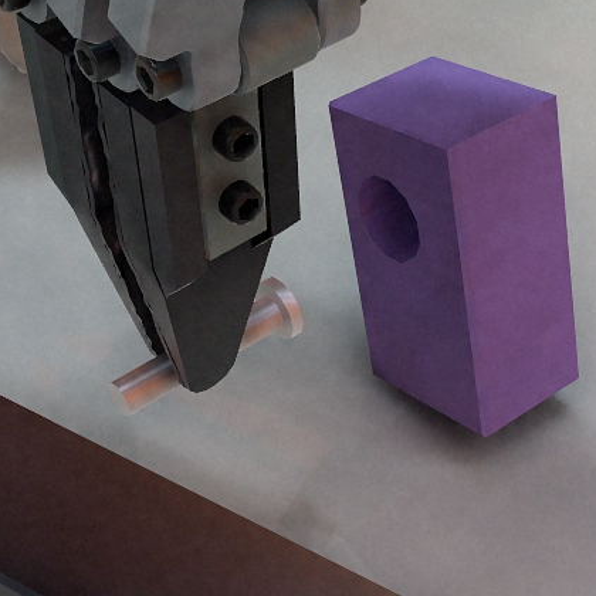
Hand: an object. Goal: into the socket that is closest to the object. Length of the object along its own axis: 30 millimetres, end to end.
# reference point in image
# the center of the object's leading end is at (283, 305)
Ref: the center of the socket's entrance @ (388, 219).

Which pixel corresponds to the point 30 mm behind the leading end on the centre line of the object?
(118, 399)
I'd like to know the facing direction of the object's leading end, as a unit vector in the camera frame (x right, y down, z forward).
[0.75, -0.45, 0.49]
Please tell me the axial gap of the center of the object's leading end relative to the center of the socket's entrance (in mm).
27 mm
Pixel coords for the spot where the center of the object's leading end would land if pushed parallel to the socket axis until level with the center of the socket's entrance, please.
(413, 237)
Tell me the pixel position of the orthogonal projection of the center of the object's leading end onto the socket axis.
(258, 285)
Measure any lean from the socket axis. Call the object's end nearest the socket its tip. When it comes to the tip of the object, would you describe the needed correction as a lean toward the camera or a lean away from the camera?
Away
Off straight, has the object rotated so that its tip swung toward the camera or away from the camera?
Toward the camera
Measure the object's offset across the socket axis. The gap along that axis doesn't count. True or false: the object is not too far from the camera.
True
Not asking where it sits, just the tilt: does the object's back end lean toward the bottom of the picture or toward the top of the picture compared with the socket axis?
Down
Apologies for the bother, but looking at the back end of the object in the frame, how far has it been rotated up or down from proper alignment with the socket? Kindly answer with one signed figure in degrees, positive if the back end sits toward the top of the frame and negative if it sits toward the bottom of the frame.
-2°
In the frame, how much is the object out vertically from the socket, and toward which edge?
4 mm, toward the bottom edge
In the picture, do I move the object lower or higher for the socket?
Move it higher in the picture.
